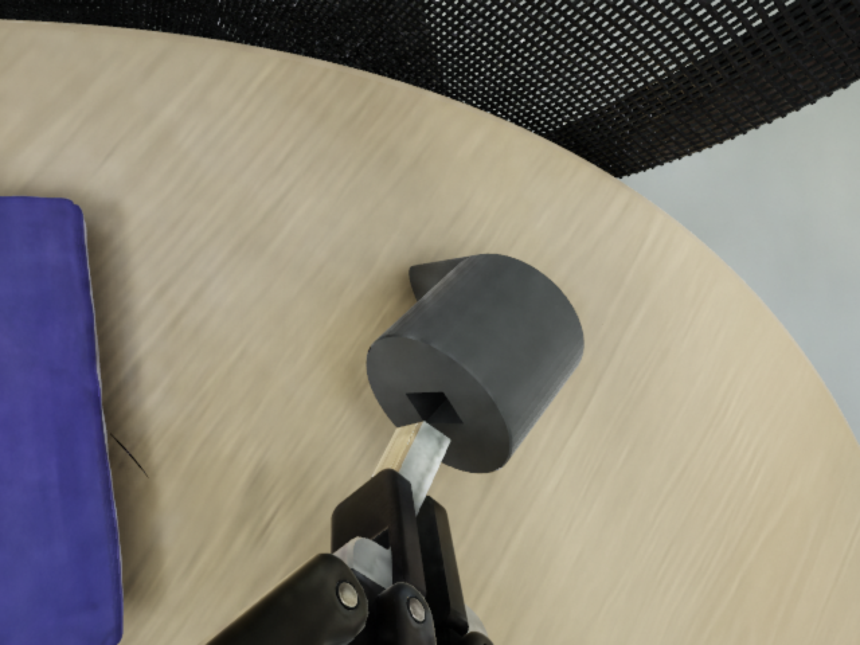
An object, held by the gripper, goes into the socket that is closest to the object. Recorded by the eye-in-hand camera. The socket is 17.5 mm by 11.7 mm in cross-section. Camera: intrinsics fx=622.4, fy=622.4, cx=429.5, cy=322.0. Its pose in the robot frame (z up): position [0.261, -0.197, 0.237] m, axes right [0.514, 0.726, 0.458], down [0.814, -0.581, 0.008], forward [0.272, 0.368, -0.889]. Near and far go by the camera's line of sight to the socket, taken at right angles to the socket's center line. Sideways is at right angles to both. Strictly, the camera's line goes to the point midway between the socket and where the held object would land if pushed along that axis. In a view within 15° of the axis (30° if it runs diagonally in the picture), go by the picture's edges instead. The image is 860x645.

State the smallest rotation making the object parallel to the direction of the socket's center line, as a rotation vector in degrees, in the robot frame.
[2, -4, -15]
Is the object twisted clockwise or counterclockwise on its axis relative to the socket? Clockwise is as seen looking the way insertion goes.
Counterclockwise
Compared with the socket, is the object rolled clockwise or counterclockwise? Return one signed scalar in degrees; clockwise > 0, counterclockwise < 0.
-12.3
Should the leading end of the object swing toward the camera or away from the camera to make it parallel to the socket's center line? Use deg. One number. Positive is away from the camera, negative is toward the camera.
5.5
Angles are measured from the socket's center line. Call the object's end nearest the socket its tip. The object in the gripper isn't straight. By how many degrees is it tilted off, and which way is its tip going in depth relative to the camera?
5.5°, tip toward the camera
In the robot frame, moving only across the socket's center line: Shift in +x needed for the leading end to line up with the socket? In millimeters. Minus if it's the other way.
-2.2
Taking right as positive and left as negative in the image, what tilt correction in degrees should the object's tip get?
14.7°
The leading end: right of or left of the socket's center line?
Right
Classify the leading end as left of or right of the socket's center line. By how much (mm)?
Right, 2.5 mm
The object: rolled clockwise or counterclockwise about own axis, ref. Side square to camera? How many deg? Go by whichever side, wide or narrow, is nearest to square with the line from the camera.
Clockwise, 24.1°
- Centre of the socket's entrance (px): [433, 408]
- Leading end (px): [423, 432]
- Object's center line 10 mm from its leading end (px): [408, 463]
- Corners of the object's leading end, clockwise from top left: [396, 427], [424, 419], [451, 438], [422, 445]
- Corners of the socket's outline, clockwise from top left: [405, 393], [444, 391], [463, 423], [424, 423]
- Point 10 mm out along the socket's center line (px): [413, 430]
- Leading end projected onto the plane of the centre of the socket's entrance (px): [440, 413]
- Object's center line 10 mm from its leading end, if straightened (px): [402, 457]
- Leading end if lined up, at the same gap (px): [416, 426]
